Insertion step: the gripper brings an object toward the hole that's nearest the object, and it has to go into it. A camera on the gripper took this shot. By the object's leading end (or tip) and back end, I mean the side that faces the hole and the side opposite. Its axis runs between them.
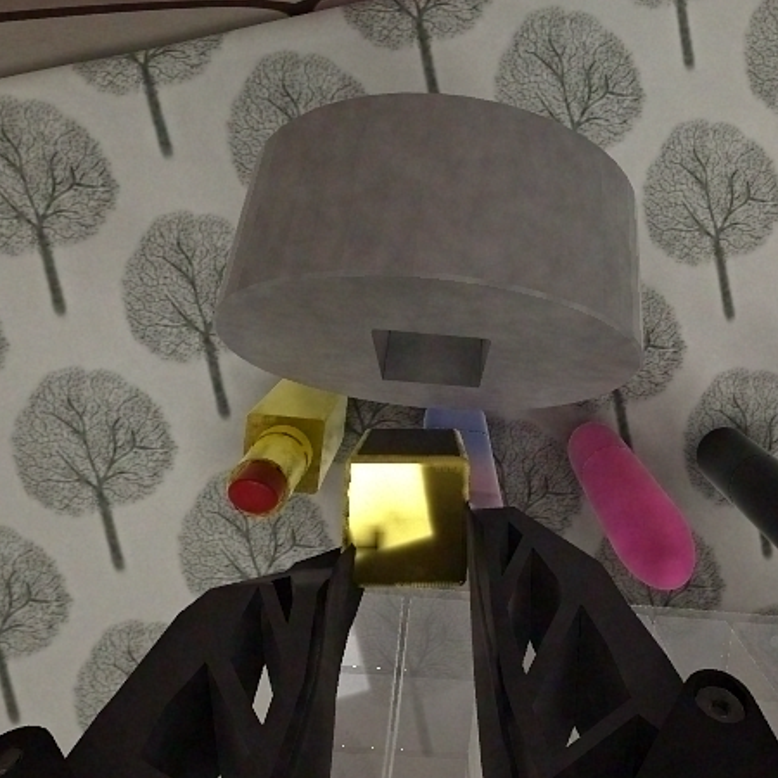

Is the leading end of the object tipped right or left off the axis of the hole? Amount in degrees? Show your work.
Leading end at (411, 440)
20 mm back along its center line: (406, 547)
If it were straight, that would be at (398, 552)
The difference has a component of 7.9 px right
At about 5.34 px/mm, that's 7.9 / 5.34 = 1.5 mm
Its back end leans asin(1.5 / 20) = 4° that way, so its leading end points left
Final answer: Left, 4 degrees

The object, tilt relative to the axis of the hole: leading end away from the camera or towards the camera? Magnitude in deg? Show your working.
If it were straight, the object would be seen about 80° from end-on
It's seen about 99° from end-on
Its back end leans 99 - 80 = 19° away from the camera, so its leading end points towards the camera
Final answer: Towards, 19 degrees

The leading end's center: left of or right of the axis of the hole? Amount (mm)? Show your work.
Leading end at (411, 440), hole at (431, 361)
Gap along the axis ≈ 16.3 mm
Pushed straight in, it lands at (420, 360)
Its miss has a component of 10.8 px left
Scale that way ≈ 4.8 px/mm
Offset = 10.8 / 4.8 = 2.3 mm
Final answer: Left, 2.3 mm

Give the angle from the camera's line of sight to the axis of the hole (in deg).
73 degrees

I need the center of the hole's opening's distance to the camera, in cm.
13.7 cm

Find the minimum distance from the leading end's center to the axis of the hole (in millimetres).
2.2 mm
